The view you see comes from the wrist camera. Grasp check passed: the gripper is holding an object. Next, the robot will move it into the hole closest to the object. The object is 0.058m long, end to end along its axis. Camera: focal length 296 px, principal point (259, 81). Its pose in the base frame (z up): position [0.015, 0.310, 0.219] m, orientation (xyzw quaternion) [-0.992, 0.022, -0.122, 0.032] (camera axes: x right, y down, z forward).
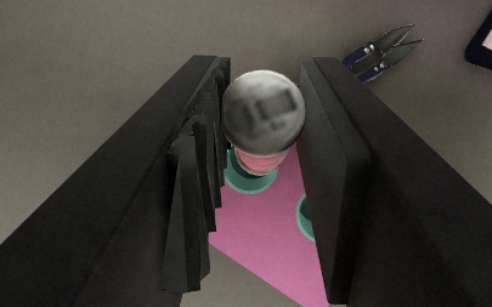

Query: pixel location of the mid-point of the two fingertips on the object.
(263, 105)
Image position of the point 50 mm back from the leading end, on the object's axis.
(262, 118)
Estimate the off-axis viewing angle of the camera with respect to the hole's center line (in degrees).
17 degrees
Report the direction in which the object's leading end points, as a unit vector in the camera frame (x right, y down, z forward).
[-0.01, 0.37, 0.93]
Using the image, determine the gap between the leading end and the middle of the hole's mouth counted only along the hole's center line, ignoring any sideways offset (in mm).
6.0 mm
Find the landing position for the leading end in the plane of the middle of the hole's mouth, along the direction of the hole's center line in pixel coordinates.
(261, 145)
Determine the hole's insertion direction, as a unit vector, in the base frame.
[0.30, 0.06, -0.95]
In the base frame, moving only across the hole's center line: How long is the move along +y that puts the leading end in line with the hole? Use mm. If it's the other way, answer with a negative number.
-8.0
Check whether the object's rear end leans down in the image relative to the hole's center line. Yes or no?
No
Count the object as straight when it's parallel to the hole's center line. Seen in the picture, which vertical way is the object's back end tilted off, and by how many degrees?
Up, 22°
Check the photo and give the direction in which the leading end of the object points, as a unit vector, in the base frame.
[0.20, -0.32, -0.93]
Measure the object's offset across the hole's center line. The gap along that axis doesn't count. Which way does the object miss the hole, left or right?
right
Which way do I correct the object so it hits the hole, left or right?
left
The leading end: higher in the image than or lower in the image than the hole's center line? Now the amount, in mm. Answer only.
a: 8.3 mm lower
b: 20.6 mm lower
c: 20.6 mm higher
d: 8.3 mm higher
d
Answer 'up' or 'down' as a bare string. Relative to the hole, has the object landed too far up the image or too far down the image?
up
